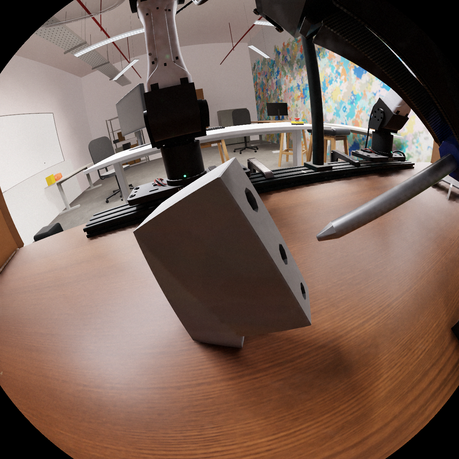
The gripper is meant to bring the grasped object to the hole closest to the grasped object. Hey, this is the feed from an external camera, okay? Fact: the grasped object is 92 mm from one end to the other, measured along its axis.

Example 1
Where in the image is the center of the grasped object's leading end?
[317, 238]
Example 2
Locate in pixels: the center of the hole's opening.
[283, 254]
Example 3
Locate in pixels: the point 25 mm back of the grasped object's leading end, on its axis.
[375, 208]
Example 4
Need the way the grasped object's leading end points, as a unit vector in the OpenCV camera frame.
[-0.76, 0.43, 0.48]
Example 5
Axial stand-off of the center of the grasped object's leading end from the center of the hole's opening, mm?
15.5 mm
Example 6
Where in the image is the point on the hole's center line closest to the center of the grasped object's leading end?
[318, 241]
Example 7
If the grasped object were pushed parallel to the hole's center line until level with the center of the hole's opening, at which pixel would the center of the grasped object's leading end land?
[280, 252]
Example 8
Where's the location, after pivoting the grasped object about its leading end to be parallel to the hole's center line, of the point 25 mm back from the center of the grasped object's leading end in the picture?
[376, 214]
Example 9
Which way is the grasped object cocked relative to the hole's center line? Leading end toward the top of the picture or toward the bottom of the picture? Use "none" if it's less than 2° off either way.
down
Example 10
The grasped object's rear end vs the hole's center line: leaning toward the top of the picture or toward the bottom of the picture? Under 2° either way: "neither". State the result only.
up
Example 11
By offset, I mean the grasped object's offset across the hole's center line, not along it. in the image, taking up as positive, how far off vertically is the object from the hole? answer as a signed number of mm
+1.2 mm
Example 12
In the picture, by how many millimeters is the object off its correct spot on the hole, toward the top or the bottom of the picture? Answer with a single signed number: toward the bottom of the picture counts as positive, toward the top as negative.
-1.2 mm
